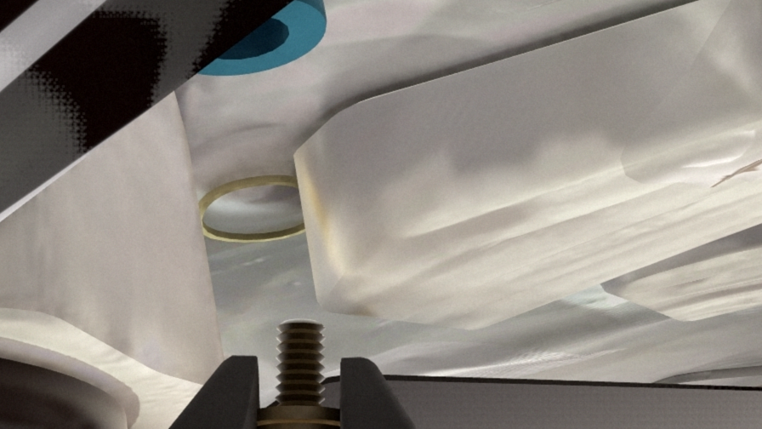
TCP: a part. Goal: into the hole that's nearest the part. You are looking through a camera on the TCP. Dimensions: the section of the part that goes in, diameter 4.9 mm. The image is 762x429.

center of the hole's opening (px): (243, 38)
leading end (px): (300, 323)
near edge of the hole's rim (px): (239, 16)
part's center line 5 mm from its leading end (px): (300, 372)
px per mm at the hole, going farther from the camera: 4.3
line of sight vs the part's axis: 77°
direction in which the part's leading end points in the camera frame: [0.00, -0.92, 0.38]
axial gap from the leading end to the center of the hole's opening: 30 mm
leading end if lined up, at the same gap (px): (284, 311)
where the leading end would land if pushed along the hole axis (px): (260, 61)
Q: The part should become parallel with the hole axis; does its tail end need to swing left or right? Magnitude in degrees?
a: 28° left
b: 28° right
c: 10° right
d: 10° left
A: c
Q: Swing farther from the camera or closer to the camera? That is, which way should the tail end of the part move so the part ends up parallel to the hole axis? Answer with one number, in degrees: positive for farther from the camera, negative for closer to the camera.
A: 0
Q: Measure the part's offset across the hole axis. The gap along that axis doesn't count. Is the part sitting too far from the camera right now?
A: Yes
